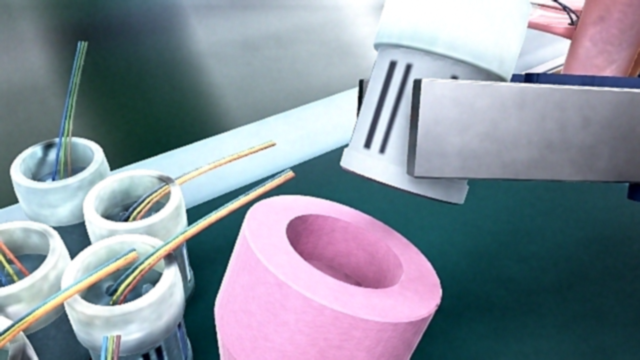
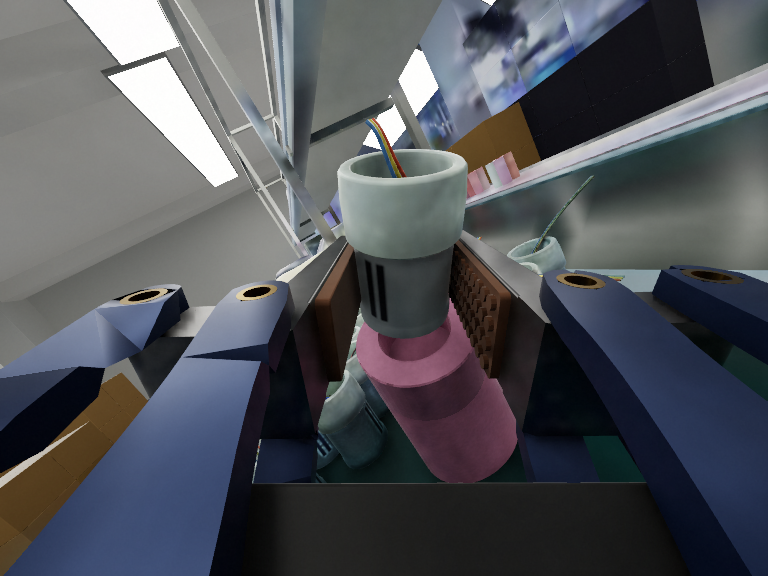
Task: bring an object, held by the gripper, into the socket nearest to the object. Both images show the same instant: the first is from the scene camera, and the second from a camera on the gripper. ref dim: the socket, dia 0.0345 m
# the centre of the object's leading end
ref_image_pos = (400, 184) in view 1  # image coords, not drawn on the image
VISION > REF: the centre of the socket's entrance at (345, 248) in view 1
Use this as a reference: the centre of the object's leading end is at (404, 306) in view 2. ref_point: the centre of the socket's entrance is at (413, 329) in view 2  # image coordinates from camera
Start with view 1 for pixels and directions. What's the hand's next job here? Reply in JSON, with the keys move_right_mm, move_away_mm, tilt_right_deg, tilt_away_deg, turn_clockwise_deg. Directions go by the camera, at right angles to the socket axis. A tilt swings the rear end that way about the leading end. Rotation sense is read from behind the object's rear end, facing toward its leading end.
{"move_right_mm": -6.3, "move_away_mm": -4.5, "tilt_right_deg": 7, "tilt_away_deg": -14, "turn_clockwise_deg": 0}
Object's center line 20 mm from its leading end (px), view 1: (423, 112)
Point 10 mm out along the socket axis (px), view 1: (359, 217)
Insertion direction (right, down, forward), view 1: [-0.35, 0.86, 0.36]
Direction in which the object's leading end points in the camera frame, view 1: [-0.29, 0.95, 0.11]
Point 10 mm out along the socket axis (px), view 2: (407, 314)
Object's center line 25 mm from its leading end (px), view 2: (403, 250)
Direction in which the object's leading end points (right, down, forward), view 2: [0.06, 0.79, 0.61]
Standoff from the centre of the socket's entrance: 21.7 mm
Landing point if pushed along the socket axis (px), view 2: (418, 341)
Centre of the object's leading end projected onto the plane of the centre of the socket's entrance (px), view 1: (369, 251)
